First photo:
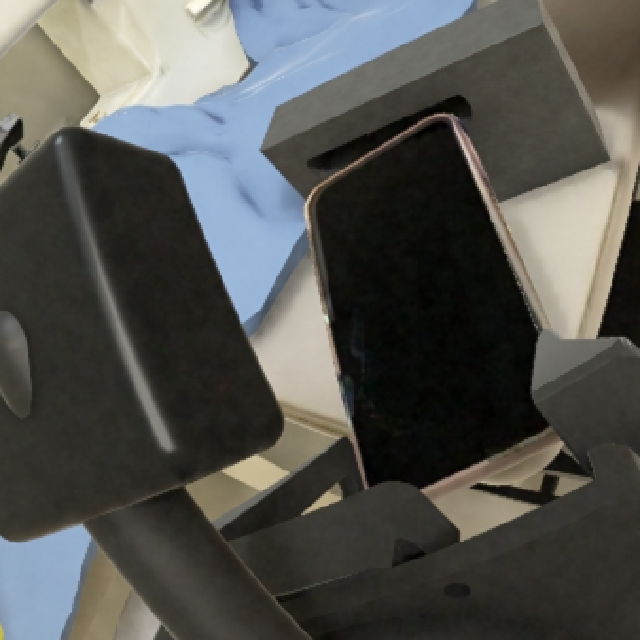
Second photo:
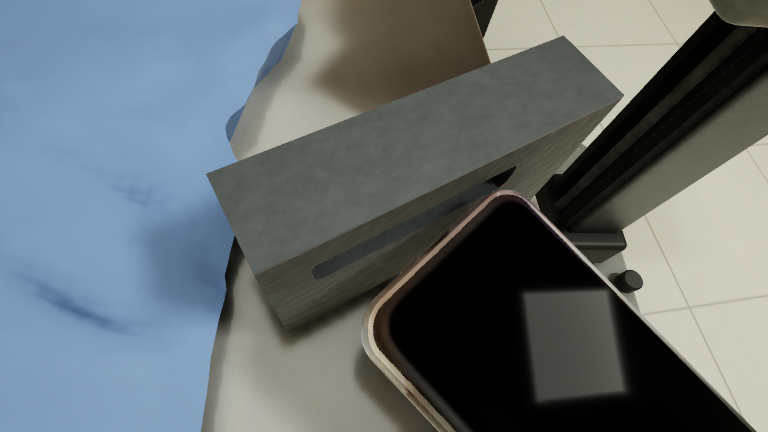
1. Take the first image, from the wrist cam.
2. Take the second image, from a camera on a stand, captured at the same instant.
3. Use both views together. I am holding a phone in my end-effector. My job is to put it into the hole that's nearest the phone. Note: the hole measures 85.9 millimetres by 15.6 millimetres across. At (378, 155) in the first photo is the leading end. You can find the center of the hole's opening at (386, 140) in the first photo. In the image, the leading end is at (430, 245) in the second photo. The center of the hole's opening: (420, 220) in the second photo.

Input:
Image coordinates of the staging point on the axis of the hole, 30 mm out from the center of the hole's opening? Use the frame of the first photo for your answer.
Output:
(380, 186)

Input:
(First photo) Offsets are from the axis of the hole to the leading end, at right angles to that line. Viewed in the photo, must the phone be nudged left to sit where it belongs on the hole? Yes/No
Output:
No

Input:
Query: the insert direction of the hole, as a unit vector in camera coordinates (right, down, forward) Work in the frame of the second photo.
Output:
[-0.51, -0.79, 0.33]

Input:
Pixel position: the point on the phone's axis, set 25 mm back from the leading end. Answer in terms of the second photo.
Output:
(481, 299)

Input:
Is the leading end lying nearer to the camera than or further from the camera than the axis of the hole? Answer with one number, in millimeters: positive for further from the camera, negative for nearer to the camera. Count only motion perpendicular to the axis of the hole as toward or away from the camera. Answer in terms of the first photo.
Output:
1

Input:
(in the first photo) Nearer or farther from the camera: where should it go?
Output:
nearer

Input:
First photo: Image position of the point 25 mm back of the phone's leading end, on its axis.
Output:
(389, 193)

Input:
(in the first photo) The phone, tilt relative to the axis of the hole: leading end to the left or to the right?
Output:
Left

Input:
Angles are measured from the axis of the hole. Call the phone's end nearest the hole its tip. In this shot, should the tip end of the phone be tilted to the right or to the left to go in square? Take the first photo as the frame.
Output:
It should be tilted to the right.

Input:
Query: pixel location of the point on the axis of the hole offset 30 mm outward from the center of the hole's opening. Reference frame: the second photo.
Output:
(469, 292)

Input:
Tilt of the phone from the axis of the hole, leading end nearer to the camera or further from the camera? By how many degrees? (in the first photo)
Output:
3 degrees further

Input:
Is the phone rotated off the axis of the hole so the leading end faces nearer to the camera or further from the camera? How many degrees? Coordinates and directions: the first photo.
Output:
3 degrees further

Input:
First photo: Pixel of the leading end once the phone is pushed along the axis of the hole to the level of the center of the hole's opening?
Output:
(380, 141)

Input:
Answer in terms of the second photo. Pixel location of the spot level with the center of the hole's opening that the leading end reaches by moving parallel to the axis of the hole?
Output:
(415, 222)

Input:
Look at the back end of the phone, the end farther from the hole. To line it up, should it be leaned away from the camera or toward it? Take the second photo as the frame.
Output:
Toward it

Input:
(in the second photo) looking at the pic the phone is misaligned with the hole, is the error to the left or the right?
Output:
to the left
